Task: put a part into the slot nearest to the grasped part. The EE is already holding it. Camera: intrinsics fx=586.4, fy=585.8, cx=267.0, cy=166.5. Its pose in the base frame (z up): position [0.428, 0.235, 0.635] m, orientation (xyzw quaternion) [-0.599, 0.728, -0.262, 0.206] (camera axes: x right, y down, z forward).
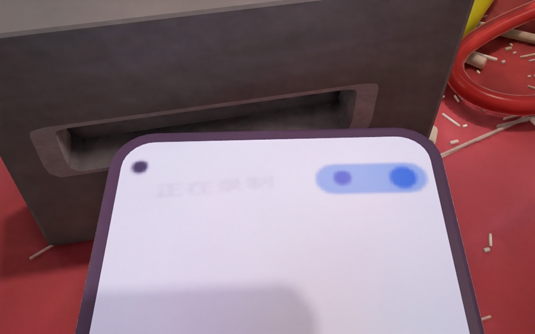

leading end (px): (275, 146)
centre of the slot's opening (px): (212, 130)
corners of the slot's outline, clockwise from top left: (52, 130), (357, 87), (350, 131), (70, 172)
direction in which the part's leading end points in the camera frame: [0.00, -0.79, 0.62]

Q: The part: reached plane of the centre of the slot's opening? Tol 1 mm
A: no
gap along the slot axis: 15.1 mm
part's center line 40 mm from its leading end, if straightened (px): (315, 293)
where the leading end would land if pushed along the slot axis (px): (263, 102)

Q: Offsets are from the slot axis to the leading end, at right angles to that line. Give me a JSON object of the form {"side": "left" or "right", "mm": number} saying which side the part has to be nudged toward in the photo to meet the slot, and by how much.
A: {"side": "left", "mm": 14.6}

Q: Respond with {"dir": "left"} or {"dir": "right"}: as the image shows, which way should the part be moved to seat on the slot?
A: {"dir": "left"}

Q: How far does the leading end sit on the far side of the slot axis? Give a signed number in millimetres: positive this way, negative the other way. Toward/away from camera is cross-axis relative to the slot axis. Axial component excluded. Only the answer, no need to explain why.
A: -6.1

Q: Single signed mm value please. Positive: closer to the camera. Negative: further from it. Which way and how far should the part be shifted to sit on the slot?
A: -6.1

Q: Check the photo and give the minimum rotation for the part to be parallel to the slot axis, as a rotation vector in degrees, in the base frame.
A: [0, 1, 11]

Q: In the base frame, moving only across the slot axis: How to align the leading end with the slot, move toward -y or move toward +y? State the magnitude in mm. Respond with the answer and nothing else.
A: +y, 13.6 mm

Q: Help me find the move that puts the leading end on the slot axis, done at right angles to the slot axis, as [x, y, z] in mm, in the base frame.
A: [0.0, 13.6, -7.9]

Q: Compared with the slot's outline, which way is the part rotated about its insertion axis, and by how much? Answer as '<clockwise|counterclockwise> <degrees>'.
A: counterclockwise 2

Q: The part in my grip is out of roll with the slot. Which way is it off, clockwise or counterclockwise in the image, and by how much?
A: Counterclockwise, by 2°.

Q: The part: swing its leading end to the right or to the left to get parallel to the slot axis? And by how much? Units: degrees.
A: left, 11°

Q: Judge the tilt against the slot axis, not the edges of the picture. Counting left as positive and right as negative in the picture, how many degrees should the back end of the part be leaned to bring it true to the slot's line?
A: -11°

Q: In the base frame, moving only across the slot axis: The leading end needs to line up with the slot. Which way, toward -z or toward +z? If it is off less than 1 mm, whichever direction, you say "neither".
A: -z
